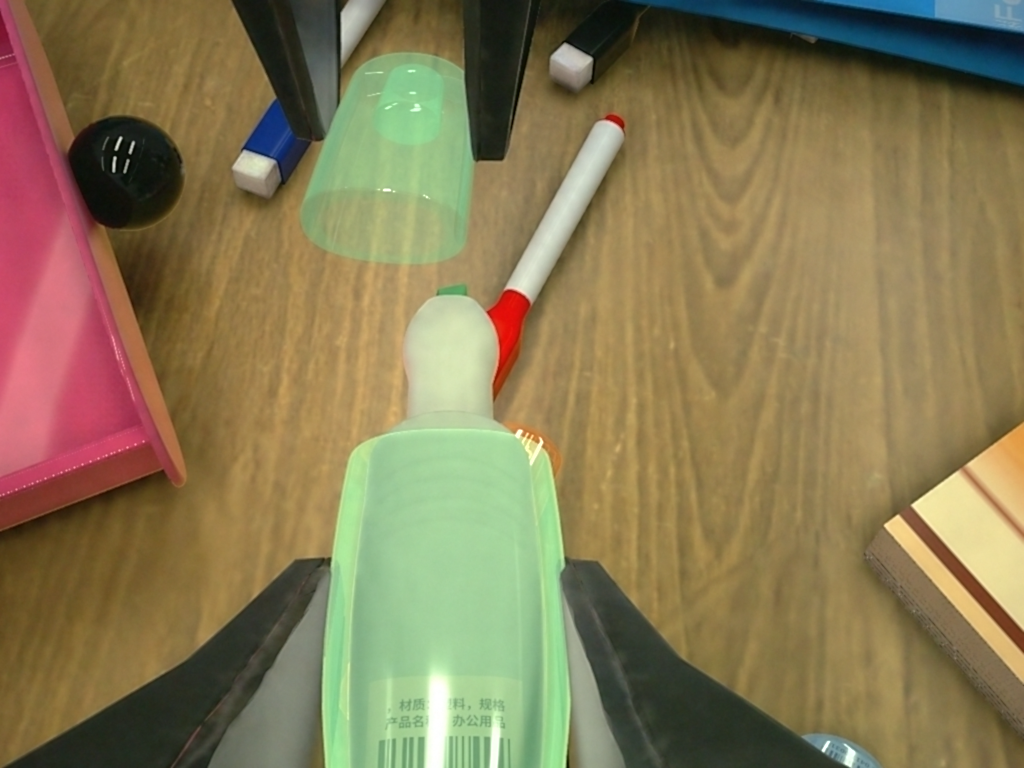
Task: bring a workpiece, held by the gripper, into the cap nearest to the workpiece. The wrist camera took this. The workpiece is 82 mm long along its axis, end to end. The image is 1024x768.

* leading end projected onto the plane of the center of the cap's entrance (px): (461, 234)
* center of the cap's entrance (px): (383, 227)
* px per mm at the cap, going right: 6.8
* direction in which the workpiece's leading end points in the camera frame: [-0.02, -0.73, 0.69]
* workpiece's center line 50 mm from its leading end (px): (447, 578)
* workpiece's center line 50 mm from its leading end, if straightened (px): (400, 590)

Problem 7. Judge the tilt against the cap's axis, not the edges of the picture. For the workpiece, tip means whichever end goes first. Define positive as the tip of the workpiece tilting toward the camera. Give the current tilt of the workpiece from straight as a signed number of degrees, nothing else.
-4.6
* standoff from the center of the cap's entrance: 11 mm

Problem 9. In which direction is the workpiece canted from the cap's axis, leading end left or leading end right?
left

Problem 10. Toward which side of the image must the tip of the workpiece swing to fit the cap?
Right
